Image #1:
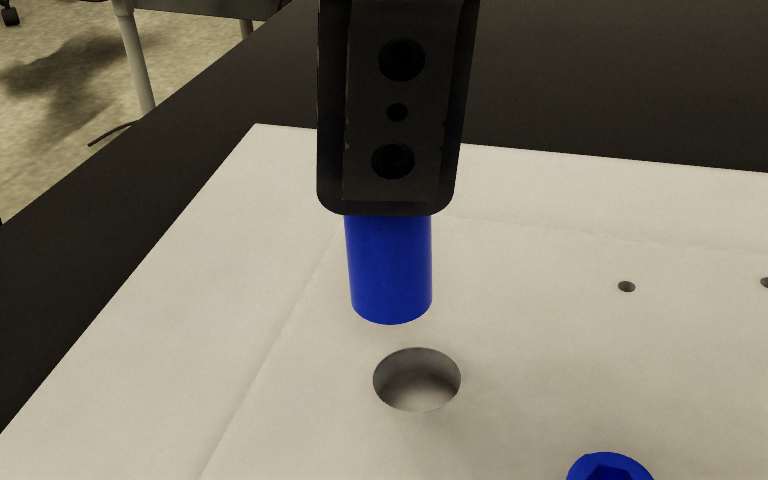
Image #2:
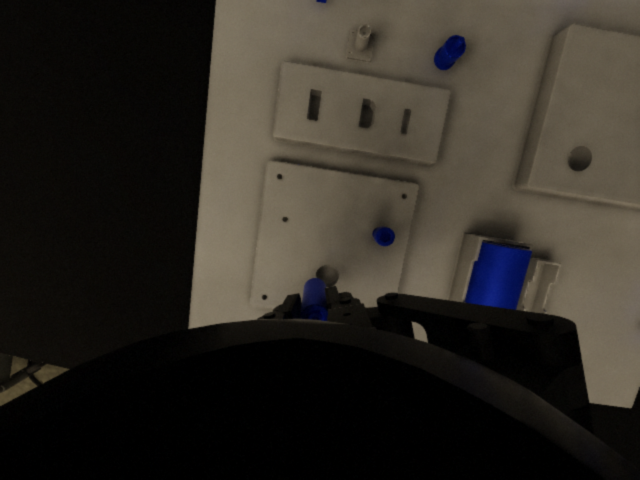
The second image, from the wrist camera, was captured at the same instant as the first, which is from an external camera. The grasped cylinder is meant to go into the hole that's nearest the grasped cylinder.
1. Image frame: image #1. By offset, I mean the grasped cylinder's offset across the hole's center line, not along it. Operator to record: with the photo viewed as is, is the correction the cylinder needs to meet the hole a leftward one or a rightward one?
Rightward
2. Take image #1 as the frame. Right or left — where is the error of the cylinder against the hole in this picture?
Left
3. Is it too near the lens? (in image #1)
No
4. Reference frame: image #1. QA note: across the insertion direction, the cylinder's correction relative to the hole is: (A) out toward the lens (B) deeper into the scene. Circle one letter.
A
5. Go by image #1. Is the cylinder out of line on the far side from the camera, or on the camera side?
On the far side from the camera, 9.9 mm.
